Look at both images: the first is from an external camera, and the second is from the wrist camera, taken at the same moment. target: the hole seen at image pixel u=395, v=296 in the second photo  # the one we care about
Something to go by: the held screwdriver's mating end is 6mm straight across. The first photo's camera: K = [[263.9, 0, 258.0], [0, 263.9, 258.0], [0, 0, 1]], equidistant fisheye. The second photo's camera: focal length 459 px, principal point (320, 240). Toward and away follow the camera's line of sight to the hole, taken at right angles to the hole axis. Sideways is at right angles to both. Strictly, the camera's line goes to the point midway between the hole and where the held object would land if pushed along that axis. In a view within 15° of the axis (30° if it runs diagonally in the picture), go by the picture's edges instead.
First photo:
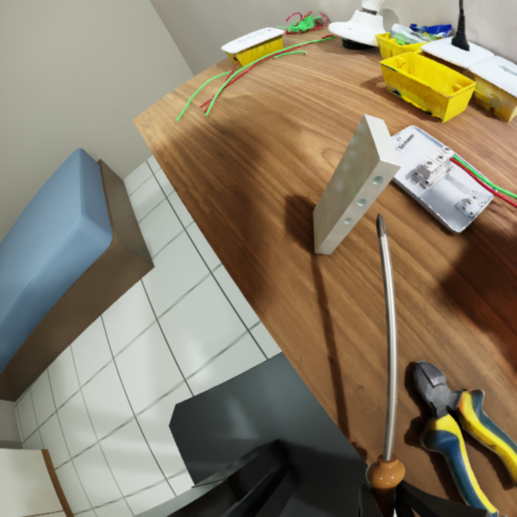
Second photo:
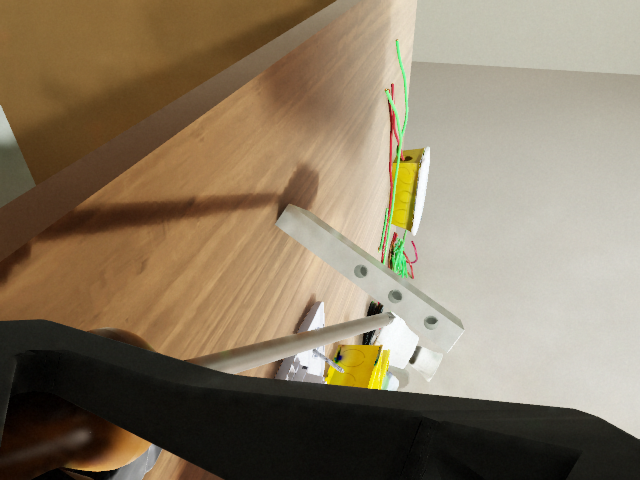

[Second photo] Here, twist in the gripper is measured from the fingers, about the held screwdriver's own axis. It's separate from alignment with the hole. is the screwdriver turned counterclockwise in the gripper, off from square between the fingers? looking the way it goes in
no

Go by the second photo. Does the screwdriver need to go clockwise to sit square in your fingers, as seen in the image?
No

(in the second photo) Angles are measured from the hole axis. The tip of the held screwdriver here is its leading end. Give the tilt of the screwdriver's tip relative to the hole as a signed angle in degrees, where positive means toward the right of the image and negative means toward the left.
+13°

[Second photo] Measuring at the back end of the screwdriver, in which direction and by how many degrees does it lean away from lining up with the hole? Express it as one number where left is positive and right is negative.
+13°

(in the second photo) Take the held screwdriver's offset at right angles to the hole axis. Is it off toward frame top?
No
